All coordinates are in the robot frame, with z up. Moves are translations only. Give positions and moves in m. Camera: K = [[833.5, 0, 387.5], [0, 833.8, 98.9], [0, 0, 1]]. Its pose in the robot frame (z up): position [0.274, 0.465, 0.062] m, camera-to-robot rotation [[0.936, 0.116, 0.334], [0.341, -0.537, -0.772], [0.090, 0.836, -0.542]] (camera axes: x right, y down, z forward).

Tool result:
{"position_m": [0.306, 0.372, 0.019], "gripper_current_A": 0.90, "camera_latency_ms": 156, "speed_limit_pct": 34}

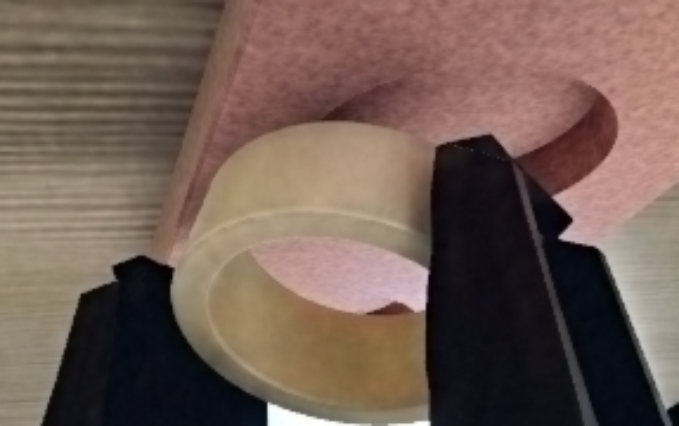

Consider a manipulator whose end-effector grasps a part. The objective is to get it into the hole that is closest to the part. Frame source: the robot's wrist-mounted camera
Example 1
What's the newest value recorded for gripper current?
0.90 A
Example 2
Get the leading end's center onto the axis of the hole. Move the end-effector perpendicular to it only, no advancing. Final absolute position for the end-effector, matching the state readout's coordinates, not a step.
[0.320, 0.376, 0.019]
